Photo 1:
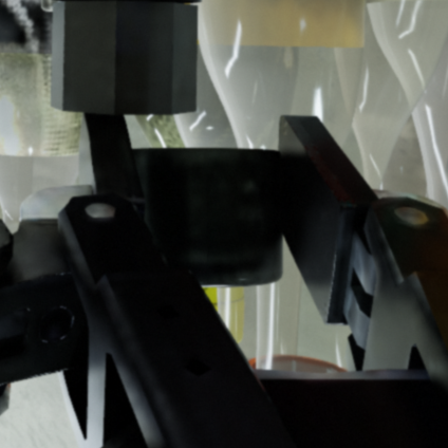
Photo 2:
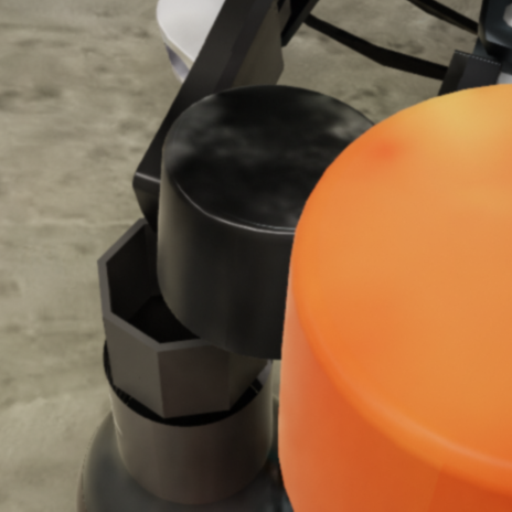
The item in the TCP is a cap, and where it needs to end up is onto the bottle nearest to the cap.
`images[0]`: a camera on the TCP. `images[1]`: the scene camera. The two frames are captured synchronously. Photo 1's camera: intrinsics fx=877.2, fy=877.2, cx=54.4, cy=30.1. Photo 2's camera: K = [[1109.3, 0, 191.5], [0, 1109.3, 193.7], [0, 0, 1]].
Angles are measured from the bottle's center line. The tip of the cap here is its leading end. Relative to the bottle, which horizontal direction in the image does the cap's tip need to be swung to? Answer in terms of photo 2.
Right

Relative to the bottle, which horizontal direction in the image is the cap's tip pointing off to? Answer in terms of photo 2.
Left

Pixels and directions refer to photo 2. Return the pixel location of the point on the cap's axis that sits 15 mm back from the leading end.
[276, 201]

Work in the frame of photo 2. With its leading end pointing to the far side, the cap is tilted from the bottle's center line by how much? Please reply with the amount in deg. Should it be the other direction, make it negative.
-8

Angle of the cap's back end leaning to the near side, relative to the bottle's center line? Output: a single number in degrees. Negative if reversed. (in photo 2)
-8

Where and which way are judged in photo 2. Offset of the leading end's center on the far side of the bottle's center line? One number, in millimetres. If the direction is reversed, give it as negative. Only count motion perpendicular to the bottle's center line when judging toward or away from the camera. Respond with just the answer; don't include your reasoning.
-6

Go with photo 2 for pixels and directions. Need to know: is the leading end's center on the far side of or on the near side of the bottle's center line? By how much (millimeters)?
6 mm to the near side

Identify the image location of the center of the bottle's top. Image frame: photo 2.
[181, 277]

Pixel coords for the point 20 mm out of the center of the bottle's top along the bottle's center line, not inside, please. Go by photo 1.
[119, 210]

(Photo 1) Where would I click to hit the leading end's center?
[193, 150]

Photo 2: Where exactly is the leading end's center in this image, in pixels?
[266, 275]

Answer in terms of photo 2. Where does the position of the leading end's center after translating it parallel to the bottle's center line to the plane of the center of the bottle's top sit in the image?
[265, 304]

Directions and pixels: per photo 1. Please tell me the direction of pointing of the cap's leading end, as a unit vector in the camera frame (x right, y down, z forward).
[0.00, -0.99, 0.17]

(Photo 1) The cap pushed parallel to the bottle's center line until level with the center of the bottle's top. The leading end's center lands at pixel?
[194, 110]

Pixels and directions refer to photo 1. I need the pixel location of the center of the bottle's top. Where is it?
[121, 108]
